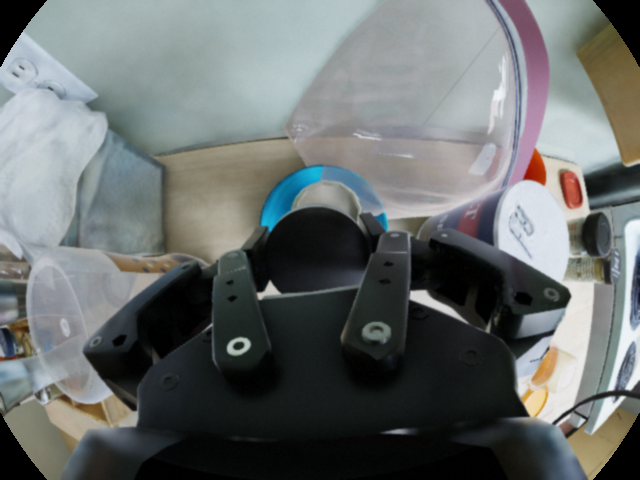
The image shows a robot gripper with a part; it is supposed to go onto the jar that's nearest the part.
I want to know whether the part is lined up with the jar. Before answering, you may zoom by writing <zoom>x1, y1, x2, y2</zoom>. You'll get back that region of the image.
<zoom>200, 120, 440, 360</zoom>
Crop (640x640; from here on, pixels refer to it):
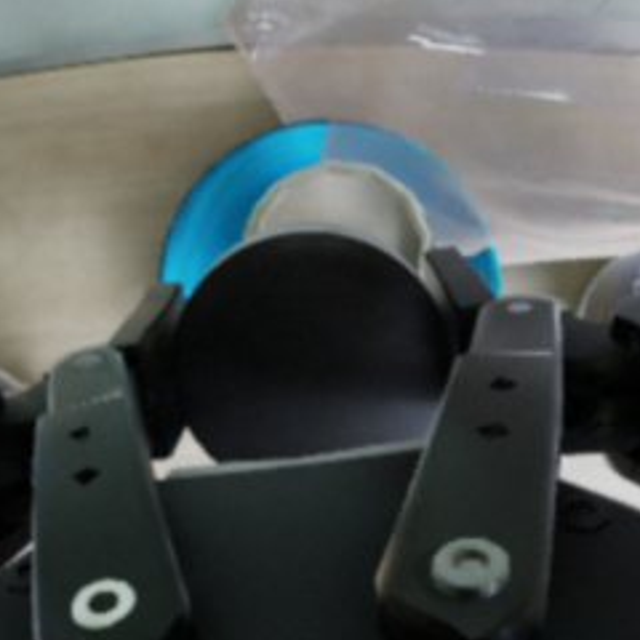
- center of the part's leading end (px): (311, 353)
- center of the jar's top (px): (341, 247)
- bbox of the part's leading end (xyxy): [181, 221, 441, 469]
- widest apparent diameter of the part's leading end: 260 px
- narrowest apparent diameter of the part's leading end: 246 px
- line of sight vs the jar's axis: 11°
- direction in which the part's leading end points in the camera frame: [0.00, -0.26, 0.97]
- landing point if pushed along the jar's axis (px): (312, 356)
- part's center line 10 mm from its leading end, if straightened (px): (311, 351)
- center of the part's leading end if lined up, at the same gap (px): (347, 219)
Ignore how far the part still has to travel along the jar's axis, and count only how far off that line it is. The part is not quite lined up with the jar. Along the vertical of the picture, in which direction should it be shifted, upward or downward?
Upward
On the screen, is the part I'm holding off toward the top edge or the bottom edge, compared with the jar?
bottom
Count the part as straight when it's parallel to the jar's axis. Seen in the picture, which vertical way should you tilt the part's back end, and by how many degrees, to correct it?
Up, 20°
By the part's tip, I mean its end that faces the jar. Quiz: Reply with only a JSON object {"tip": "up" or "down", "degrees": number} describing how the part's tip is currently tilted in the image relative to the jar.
{"tip": "up", "degrees": 20}
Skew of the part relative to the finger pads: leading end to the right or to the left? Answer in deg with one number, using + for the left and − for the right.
-1
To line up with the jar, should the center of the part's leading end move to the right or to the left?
right
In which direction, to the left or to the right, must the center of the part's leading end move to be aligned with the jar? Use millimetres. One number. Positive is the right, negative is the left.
7
